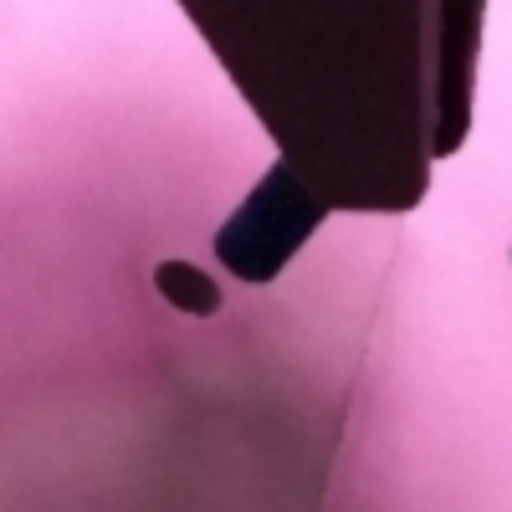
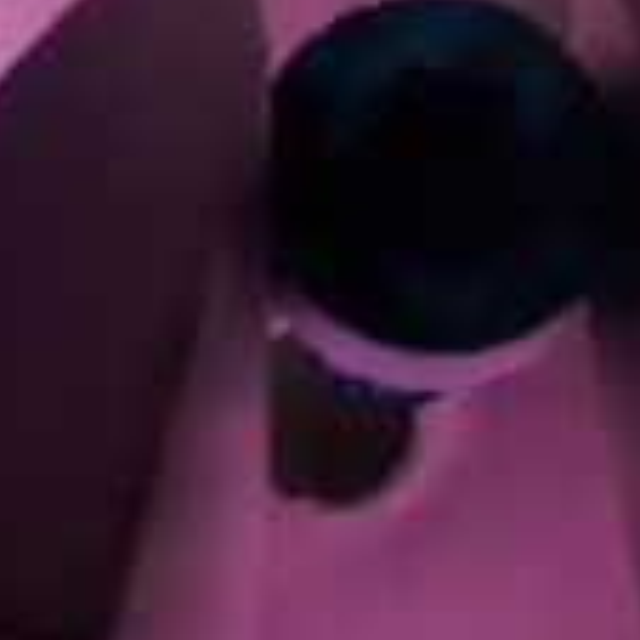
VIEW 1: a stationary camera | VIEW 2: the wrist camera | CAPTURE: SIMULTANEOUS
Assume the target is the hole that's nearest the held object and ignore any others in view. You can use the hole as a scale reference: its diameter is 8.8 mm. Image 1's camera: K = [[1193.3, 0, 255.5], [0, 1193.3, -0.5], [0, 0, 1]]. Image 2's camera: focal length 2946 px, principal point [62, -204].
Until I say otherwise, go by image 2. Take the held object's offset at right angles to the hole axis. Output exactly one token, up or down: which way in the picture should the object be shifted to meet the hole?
down

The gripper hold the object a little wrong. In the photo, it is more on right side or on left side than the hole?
Right side

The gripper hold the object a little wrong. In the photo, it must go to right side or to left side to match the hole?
Left side

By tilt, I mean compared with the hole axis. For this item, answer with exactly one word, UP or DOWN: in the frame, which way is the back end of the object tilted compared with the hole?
UP

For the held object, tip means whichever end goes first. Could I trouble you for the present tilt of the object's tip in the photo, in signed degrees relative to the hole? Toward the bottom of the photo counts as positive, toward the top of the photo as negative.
+7°

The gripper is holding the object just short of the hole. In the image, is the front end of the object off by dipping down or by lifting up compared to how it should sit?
down
